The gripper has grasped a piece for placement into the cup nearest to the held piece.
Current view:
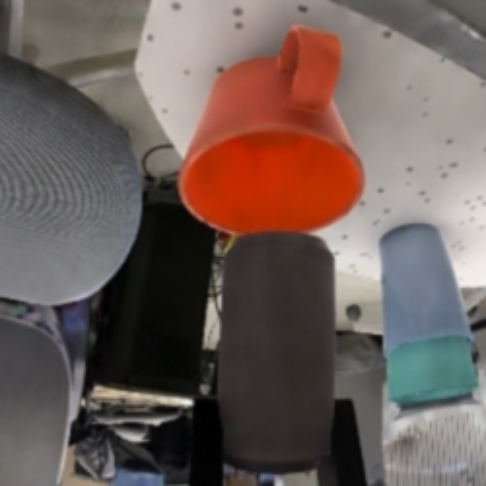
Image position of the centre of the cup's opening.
[271, 192]

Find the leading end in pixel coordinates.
[279, 244]

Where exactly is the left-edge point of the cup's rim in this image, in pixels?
[186, 196]

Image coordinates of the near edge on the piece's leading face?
[278, 229]

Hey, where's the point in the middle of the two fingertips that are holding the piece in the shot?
[272, 409]

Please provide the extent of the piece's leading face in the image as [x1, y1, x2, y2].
[229, 229, 328, 256]

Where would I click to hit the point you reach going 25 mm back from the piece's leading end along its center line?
[277, 345]

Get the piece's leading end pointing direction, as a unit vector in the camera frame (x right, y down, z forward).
[0.03, -0.96, 0.27]

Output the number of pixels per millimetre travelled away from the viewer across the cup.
1.9

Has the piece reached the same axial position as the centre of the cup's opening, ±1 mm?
no

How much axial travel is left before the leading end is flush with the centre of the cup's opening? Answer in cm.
2.58 cm

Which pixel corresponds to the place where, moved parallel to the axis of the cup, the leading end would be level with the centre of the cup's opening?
[276, 165]

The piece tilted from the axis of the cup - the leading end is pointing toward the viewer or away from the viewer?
toward

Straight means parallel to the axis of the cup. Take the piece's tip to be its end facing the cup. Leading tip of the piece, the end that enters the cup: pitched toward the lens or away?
Toward the lens

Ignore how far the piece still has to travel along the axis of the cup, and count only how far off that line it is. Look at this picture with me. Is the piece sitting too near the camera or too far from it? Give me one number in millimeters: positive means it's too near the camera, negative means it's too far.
+13.3 mm

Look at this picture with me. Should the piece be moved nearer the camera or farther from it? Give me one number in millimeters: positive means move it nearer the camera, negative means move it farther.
-13.3 mm

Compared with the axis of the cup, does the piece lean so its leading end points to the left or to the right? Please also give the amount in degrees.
right, 3 degrees

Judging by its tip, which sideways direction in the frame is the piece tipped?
Right
